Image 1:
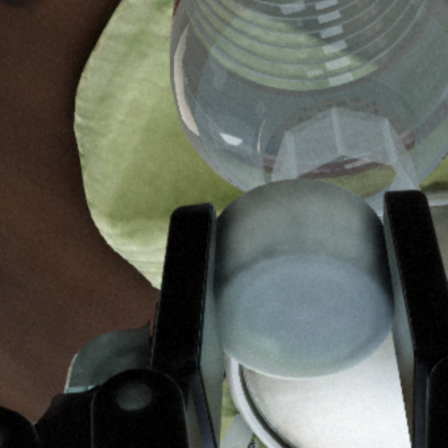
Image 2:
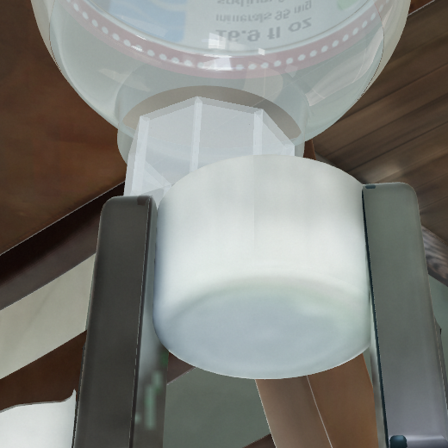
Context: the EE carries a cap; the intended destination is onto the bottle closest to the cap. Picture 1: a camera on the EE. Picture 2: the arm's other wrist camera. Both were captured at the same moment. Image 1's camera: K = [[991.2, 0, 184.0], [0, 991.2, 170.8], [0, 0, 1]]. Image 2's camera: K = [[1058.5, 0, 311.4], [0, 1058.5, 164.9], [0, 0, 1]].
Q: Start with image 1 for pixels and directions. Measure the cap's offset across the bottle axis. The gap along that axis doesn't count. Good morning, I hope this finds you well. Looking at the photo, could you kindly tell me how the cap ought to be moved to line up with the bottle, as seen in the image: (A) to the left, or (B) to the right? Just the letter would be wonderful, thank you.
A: B
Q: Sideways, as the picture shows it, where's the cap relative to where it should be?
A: Too far left
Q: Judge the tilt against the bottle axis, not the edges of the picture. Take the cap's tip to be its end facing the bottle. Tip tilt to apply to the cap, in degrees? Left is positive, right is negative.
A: +2°
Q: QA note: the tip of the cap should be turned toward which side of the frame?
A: Left
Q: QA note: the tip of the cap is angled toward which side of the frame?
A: Right
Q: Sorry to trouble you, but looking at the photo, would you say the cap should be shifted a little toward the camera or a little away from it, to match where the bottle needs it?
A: toward
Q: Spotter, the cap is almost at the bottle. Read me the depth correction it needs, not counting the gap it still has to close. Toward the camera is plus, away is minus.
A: +5 mm
